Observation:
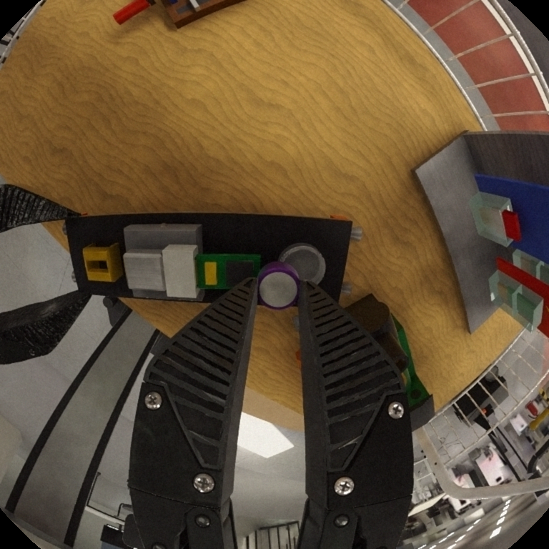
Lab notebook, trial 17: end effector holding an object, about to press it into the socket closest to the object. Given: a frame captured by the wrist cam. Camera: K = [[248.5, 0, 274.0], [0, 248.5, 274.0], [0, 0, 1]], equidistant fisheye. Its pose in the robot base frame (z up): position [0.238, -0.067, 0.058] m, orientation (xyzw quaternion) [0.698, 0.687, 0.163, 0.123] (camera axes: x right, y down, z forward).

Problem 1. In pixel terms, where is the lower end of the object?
(278, 281)

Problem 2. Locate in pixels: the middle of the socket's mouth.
(302, 269)

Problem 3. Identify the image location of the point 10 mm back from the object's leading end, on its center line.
(278, 290)

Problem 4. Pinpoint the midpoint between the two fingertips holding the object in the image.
(278, 284)

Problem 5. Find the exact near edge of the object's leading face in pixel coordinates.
(271, 261)

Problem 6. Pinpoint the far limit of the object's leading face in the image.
(283, 299)

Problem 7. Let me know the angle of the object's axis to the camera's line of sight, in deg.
20

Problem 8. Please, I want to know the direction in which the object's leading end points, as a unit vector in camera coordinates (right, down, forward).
[0.01, -0.31, 0.95]

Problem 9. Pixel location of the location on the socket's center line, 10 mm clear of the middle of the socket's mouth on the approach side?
(305, 278)

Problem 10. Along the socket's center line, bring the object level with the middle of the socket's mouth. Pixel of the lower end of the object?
(276, 271)

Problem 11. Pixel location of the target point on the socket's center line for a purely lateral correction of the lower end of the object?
(306, 279)

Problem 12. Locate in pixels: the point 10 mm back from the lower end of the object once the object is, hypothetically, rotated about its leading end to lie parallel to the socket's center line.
(279, 292)

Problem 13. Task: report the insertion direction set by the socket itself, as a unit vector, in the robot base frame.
[0.00, 0.00, -1.00]

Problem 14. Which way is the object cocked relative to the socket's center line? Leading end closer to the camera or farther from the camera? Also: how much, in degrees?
6 degrees farther

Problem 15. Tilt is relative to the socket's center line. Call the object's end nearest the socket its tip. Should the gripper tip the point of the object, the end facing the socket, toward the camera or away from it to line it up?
Toward the camera

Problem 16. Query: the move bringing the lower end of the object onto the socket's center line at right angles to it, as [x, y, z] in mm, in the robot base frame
[-0.5, 12.2, 0.0]

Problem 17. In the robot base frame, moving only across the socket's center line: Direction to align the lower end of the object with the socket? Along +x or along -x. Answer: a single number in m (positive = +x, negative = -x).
-0.0005

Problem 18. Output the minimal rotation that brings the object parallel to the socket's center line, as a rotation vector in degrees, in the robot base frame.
[-4, 5, 0]
